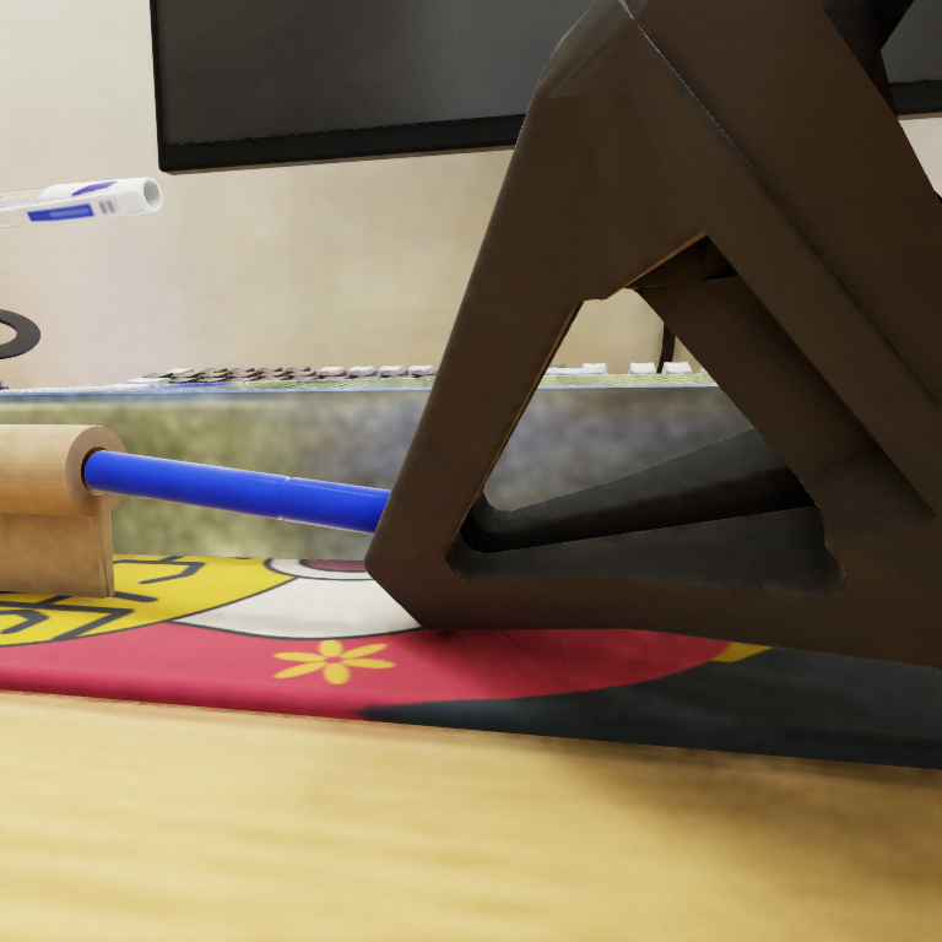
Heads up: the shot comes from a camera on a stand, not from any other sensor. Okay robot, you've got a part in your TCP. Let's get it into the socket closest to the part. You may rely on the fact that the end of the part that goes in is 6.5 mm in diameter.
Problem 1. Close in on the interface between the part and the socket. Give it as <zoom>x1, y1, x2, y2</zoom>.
<zoom>30, 340, 290, 600</zoom>
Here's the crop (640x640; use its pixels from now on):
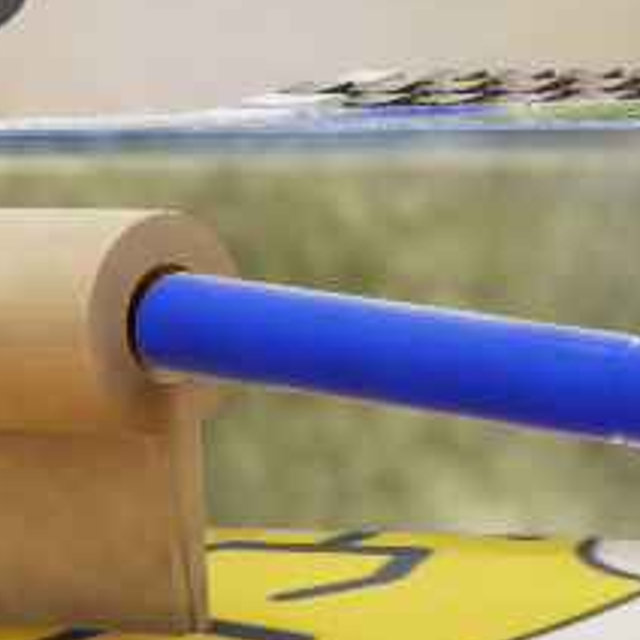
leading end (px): [170, 321]
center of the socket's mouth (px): [170, 323]
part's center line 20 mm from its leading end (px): [436, 361]
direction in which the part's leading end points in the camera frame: [-0.95, -0.12, 0.28]
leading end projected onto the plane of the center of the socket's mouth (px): [140, 320]

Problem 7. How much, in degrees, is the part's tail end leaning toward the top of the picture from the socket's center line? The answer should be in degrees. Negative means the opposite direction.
-6

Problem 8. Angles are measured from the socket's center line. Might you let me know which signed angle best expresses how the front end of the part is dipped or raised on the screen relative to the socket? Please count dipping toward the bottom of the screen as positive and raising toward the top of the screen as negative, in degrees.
-6°

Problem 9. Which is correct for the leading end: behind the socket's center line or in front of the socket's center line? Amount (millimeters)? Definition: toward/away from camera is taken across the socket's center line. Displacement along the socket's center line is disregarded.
in front, 2.8 mm

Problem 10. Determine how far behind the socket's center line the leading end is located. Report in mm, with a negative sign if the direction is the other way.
-2.8

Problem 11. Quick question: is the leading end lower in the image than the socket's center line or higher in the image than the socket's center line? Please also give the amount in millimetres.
higher, 0.1 mm
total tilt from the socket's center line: 6°
